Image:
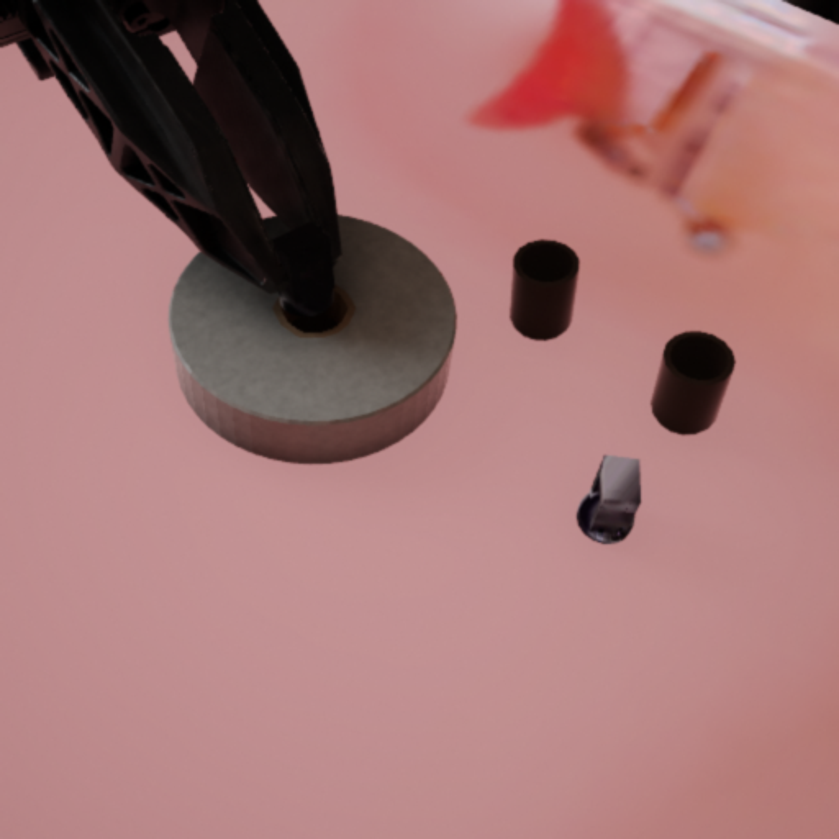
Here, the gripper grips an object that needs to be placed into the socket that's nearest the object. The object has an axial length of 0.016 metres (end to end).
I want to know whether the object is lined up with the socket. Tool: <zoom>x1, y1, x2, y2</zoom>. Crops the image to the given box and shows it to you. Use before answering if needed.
<zoom>210, 200, 380, 370</zoom>
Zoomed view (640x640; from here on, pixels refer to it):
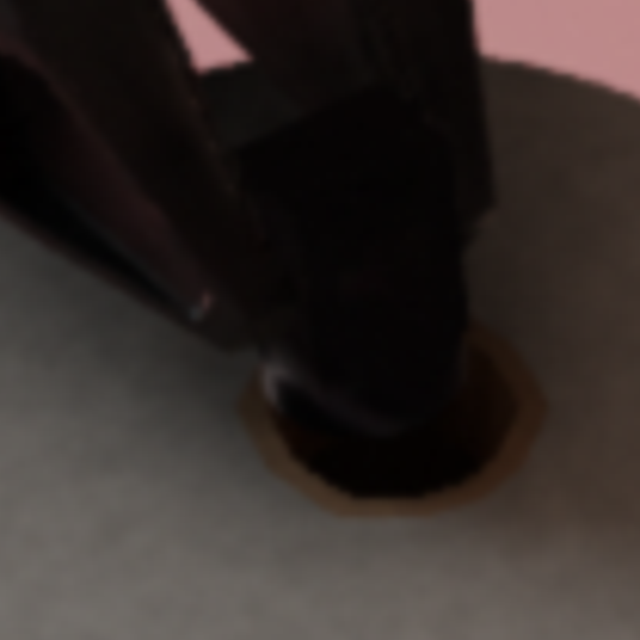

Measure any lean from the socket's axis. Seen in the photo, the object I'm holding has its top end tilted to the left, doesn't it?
Yes

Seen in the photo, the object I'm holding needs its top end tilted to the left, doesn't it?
No

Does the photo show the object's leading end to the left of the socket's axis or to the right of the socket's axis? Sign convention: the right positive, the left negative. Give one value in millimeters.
-2

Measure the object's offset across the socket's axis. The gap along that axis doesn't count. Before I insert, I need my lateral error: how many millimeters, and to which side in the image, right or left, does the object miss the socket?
2 mm, left

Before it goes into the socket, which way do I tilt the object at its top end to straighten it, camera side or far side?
Camera side

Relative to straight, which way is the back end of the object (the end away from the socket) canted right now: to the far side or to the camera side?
Far side

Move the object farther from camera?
Yes

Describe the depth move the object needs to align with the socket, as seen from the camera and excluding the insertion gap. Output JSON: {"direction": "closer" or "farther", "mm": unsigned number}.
{"direction": "farther", "mm": 1}

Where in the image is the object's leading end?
[366, 377]

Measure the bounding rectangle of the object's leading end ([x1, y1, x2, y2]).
[265, 312, 467, 444]

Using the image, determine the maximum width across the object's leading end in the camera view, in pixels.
205

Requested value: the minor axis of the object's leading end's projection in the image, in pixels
131

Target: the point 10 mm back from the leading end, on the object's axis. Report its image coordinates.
[348, 237]

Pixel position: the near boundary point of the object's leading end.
[365, 445]

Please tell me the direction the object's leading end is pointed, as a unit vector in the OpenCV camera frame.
[0.02, 0.68, 0.73]

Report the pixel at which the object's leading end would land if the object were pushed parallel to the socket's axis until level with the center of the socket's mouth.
[366, 417]

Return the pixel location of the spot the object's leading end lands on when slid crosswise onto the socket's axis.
[393, 367]

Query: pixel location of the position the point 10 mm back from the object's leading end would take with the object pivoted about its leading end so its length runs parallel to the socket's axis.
[365, 250]
